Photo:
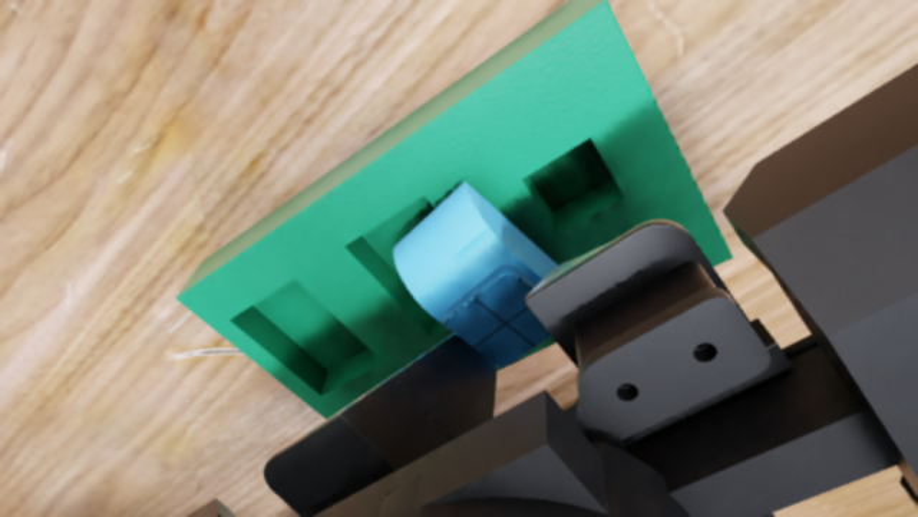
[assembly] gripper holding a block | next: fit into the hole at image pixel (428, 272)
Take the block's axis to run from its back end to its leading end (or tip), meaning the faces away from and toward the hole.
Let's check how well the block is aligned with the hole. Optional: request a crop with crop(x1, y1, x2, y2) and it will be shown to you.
crop(230, 0, 690, 460)
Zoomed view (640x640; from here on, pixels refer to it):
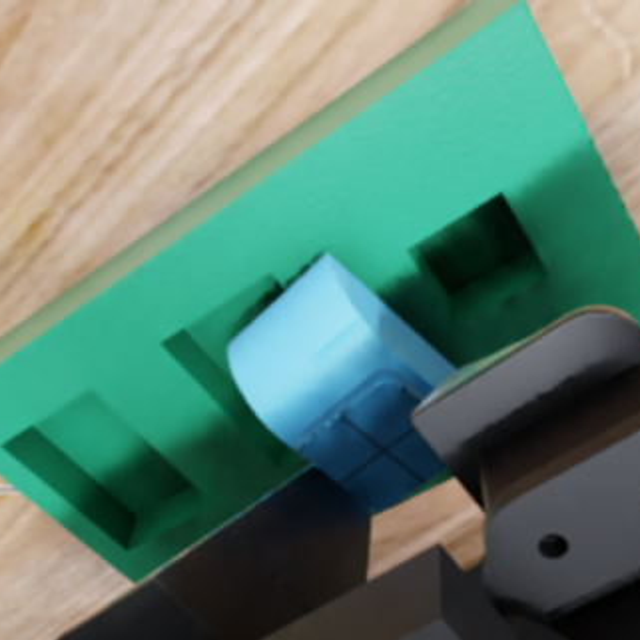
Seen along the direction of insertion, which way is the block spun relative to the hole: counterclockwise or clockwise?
It's spun counterclockwise.
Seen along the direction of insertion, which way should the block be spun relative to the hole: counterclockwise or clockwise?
It should be spun clockwise.
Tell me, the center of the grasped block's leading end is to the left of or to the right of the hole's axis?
right
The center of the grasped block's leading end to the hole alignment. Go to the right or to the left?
left
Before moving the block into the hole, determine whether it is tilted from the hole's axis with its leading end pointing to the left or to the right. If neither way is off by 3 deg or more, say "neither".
neither
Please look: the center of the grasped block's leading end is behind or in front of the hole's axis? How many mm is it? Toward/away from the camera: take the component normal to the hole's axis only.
in front, 12.9 mm
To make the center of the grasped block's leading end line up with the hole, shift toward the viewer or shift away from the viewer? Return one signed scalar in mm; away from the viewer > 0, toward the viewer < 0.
12.9
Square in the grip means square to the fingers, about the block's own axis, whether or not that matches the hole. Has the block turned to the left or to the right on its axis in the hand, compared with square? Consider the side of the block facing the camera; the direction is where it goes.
left
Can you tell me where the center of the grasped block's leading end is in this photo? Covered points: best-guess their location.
x=352, y=363
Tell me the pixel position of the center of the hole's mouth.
x=276, y=379
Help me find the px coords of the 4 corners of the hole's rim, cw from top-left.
x=159, y=343, x=270, y=272, x=385, y=414, x=281, y=469
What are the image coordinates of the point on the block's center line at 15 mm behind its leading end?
x=355, y=403
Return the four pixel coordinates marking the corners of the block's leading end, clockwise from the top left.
x=227, y=344, x=327, y=251, x=471, y=382, x=372, y=457
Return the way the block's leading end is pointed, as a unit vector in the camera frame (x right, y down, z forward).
[-0.01, -0.55, 0.83]
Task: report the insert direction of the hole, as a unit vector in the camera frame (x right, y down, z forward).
[0.01, -0.55, 0.83]
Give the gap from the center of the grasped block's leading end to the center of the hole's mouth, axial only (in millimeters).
11.3 mm
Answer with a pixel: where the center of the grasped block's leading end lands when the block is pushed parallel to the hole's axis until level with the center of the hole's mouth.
x=350, y=337
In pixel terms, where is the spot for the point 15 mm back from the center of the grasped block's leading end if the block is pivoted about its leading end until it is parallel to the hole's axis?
x=354, y=403
